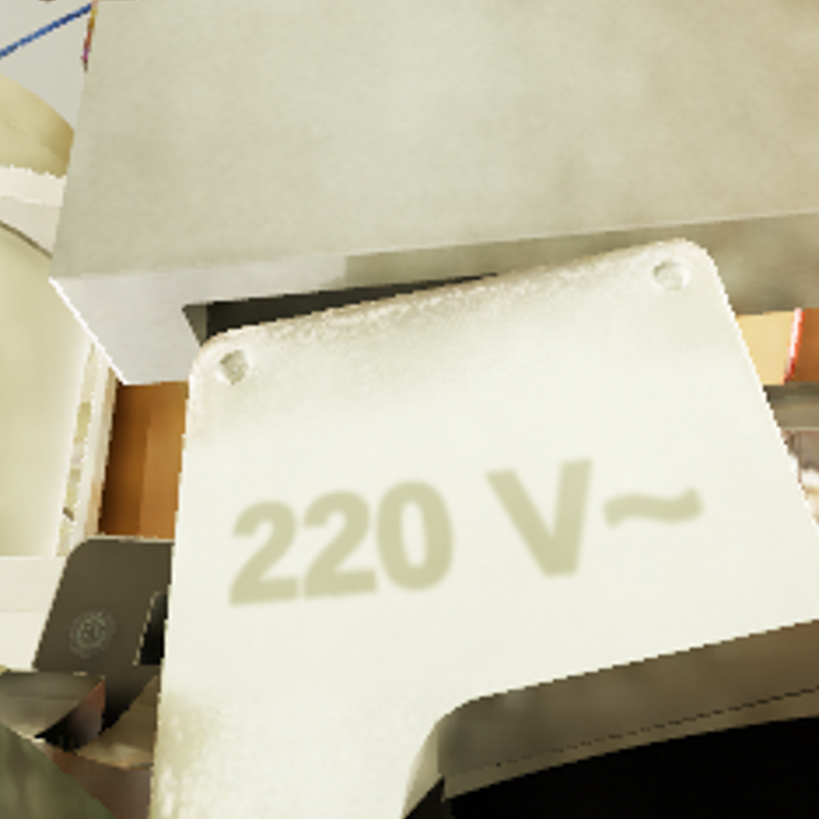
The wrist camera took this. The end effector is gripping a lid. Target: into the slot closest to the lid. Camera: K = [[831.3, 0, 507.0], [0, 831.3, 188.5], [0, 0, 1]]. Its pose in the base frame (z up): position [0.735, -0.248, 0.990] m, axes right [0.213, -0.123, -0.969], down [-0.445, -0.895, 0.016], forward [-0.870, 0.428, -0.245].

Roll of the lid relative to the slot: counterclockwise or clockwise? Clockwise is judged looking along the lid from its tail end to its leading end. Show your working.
Across its leading end, its midline runs from (221, 356) to (688, 259)
Matched to the slot, that would run from (207, 332) to (682, 285)
So it's rolled about 11° counterclockwise
Answer: Counterclockwise
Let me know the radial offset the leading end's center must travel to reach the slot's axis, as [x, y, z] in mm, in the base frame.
[-1.5, -0.3, -0.7]
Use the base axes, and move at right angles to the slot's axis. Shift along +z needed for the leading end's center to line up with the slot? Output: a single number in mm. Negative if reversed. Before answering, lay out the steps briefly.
Move right ≈ 0.4 mm, along [0.20, 0.04, -0.98]
Move to the far side ≈ 1.6 mm, along [-0.96, -0.17, -0.20]
z: 0.4 × -0.98 + 1.6 × -0.2 = -0.7 mm
Answer: -0.7
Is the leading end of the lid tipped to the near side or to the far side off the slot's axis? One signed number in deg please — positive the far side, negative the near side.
5
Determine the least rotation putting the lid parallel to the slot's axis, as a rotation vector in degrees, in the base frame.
[1, 0, -5]
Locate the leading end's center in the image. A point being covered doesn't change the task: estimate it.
(455, 308)
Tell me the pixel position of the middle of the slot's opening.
(457, 304)
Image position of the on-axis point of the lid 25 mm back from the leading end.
(476, 457)
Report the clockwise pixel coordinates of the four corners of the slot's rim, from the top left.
(179, 304), (712, 252), (684, 305), (204, 357)
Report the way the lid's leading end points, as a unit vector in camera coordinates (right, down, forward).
[-0.16, -0.75, 0.64]
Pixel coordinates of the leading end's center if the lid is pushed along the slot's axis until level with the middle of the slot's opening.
(454, 300)
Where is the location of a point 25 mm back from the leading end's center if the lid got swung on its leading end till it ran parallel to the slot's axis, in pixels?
(476, 462)
